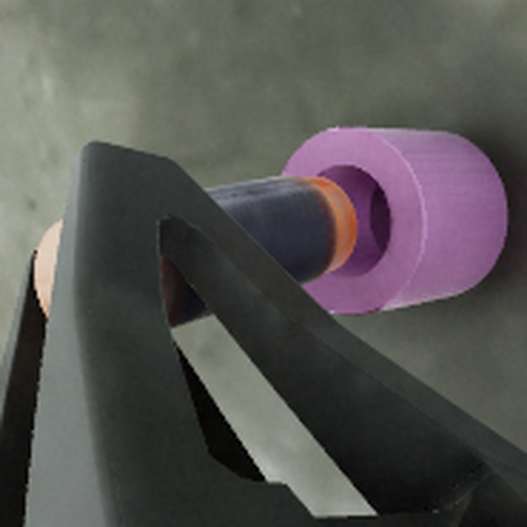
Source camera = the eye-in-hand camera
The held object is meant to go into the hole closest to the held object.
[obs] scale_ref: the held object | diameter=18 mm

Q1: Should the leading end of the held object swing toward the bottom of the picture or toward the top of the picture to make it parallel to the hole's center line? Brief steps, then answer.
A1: Leading end at (316, 224)
30 mm back along its center line: (208, 250)
If it were straight, that would be at (192, 235)
The difference has a component of 16.9 px toward the bottom of the picture
At about 6.88 px/mm, that's 16.9 / 6.88 = 2.5 mm
Its rear end leans asin(2.5 / 30) = 5° that way, so its leading end points toward the top of the picture
=> down

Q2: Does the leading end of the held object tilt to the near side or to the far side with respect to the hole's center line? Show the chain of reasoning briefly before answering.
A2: If it were straight, the held object would be seen about 37° from end-on
It's seen about 32° from end-on
Its rear end leans 37 - 32 = 5° to the near side, so its leading end points to the far side
=> far side

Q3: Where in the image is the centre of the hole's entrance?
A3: (343, 221)

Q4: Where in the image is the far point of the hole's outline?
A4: (298, 225)

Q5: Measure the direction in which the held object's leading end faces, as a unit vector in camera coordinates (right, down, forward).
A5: [0.44, -0.16, 0.88]

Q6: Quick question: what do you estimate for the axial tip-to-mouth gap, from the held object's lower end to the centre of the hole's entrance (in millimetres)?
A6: 7.7 mm

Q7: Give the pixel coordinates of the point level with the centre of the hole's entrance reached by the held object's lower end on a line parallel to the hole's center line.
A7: (342, 222)
